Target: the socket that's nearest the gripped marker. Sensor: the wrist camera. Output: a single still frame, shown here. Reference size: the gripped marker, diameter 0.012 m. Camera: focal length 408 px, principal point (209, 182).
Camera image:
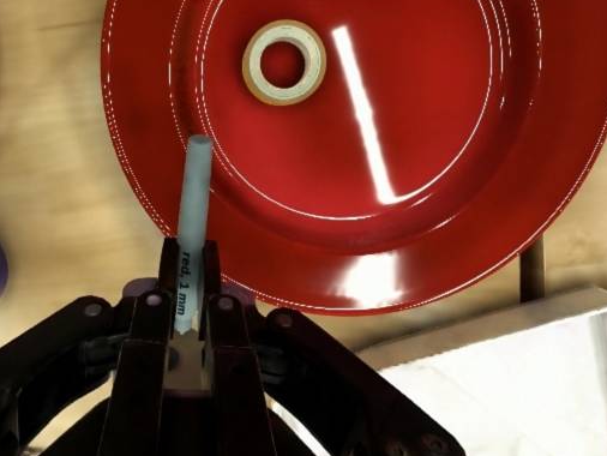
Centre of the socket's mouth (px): (163, 358)
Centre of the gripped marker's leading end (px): (181, 333)
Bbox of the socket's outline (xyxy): [147, 345, 179, 372]
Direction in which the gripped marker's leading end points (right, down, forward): [-0.10, 0.85, 0.51]
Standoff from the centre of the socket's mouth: 13.2 mm
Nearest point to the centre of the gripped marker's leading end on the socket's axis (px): (164, 338)
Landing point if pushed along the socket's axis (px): (180, 352)
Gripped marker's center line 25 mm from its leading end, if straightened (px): (184, 293)
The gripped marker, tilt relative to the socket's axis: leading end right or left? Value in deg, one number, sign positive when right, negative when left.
-1
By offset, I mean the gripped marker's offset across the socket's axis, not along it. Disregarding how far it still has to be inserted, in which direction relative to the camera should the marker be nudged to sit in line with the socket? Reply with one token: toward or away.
toward
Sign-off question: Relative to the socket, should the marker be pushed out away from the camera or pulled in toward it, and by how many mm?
In toward the camera, 3.5 mm
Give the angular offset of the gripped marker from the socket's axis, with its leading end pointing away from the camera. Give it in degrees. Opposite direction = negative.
4
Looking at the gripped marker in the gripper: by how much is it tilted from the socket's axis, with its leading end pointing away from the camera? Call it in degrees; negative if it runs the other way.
4
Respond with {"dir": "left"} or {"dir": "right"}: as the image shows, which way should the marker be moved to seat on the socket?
{"dir": "left"}
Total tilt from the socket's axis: 5°
